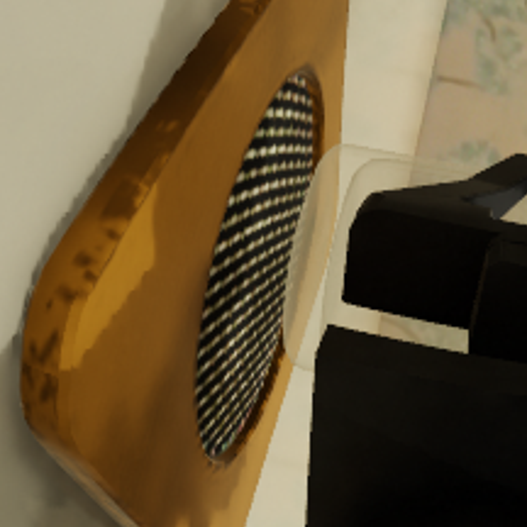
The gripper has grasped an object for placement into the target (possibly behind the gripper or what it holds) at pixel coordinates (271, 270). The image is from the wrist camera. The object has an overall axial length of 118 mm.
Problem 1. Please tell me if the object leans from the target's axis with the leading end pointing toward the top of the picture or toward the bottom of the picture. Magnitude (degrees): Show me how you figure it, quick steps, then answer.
Leading end at (311, 253)
10 mm back along its center line: (347, 261)
If it were straight, that would be at (347, 262)
The difference has a component of 0.7 px toward the top of the picture
At about 3.69 px/mm, that's 0.7 / 3.69 = 0.2 mm
Its back end leans asin(0.2 / 10) = 1° that way, so its leading end points toward the bottom of the picture
So: down, 1°
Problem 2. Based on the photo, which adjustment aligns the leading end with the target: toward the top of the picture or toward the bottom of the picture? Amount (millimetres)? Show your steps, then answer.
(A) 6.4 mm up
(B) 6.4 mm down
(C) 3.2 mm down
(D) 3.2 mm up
Leading end at (311, 253), target at (271, 270)
Gap along the axis ≈ 5.4 mm
Pushed straight in, it lands at (291, 249)
Its miss has a component of 24.8 px toward the top of the picture
Scale that way ≈ 3.85 px/mm
Offset = 24.8 / 3.85 = 6.4 mm
So: B
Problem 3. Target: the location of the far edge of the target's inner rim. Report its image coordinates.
(304, 274)
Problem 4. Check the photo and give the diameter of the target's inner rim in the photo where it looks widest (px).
397 px
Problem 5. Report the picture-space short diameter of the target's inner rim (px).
93 px
